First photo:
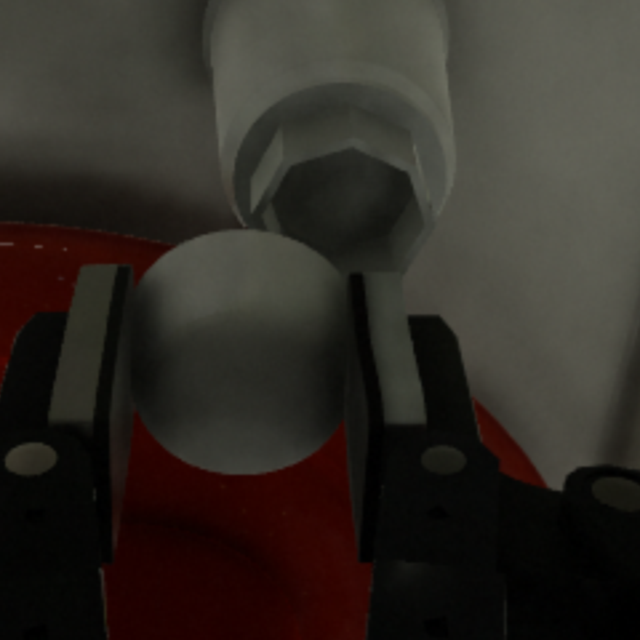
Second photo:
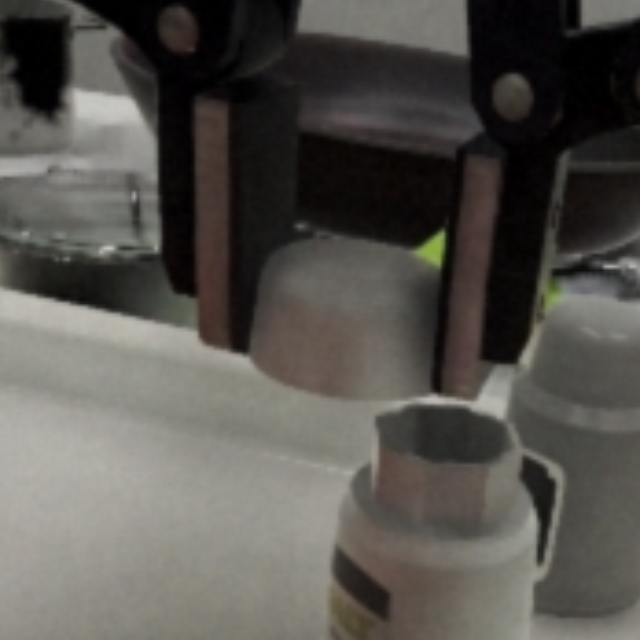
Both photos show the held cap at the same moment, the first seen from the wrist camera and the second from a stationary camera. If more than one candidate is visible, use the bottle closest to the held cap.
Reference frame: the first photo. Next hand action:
Shift the held cap 14.8 mm right and 8.8 mm to the near side. Then guide it straight on.
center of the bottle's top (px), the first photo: (344, 221)
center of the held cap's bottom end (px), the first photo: (243, 332)
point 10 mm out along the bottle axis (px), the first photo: (348, 257)
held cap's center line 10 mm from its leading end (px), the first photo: (242, 373)
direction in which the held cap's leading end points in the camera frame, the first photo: [-0.05, -0.54, 0.84]
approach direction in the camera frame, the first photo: [-0.05, -0.56, 0.83]
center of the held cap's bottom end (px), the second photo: (356, 360)
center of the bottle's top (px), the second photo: (449, 433)
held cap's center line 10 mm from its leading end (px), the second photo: (360, 299)
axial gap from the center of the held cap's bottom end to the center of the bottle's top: 14.2 mm
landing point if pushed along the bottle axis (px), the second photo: (351, 440)
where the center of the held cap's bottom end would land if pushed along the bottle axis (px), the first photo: (244, 276)
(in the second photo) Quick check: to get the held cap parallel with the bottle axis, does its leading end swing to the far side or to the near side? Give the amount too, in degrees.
1° to the far side
